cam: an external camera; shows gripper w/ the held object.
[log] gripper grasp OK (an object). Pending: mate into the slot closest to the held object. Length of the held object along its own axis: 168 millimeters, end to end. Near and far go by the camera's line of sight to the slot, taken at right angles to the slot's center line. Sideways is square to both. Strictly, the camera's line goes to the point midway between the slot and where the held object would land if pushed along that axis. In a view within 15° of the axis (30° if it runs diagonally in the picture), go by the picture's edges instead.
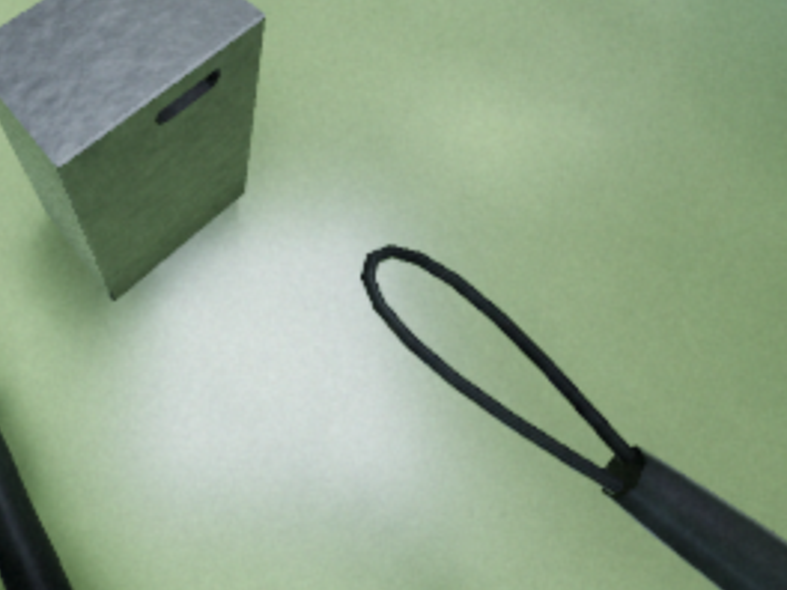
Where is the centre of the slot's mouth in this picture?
[188, 98]
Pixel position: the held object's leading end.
[366, 254]
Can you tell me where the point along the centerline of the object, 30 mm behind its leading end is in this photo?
[678, 513]
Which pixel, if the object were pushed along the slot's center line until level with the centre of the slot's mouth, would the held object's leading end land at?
[182, 85]
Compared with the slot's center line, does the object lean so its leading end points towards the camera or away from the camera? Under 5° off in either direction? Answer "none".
towards
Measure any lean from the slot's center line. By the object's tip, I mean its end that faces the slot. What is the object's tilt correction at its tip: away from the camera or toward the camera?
The tip needs 9.0° away from the camera.
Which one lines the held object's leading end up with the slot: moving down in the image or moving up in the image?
down
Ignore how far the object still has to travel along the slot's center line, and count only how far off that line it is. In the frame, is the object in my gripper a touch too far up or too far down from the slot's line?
up
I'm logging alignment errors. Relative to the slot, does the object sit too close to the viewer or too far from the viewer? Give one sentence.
It sits too close to the viewer.
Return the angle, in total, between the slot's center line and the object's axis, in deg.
9.6°
